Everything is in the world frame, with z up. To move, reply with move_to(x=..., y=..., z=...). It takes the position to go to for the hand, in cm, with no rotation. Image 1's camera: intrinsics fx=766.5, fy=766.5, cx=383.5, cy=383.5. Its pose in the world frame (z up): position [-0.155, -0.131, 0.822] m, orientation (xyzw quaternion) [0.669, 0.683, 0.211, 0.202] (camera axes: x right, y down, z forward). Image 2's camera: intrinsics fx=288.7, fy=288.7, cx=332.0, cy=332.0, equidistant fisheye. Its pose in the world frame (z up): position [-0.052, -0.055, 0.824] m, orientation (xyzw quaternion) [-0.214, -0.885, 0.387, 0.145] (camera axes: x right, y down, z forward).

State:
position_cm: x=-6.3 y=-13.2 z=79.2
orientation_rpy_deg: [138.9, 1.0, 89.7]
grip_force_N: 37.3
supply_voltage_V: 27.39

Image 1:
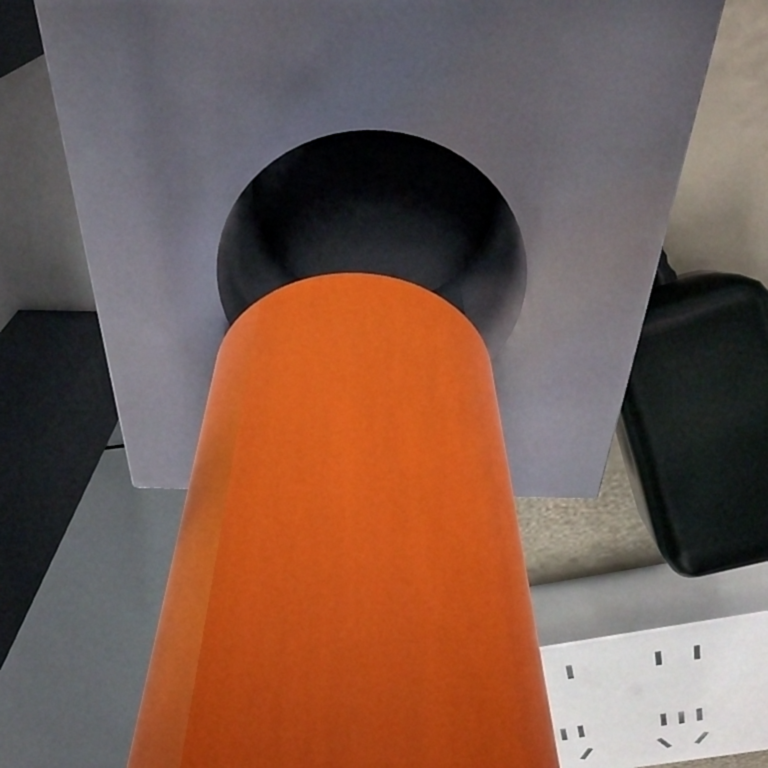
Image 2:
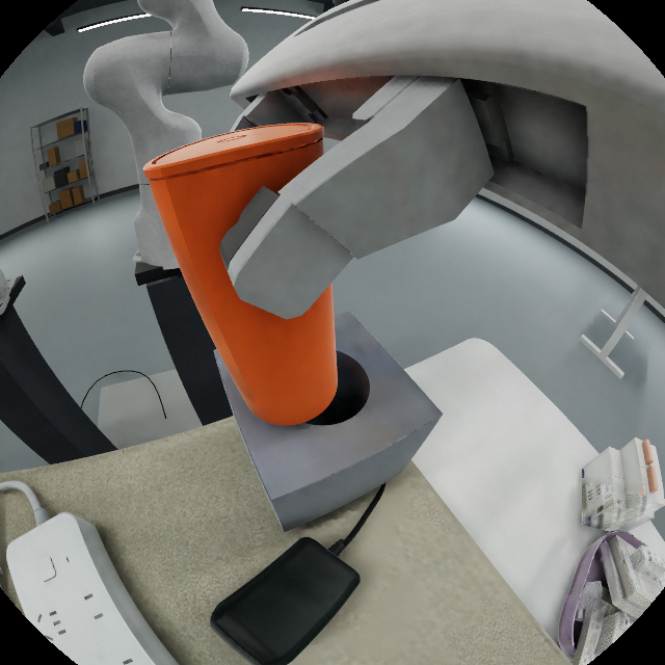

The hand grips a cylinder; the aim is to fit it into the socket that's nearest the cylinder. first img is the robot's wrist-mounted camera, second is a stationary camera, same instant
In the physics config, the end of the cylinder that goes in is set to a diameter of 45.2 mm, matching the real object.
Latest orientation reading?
[138.9, 1.0, 89.7]
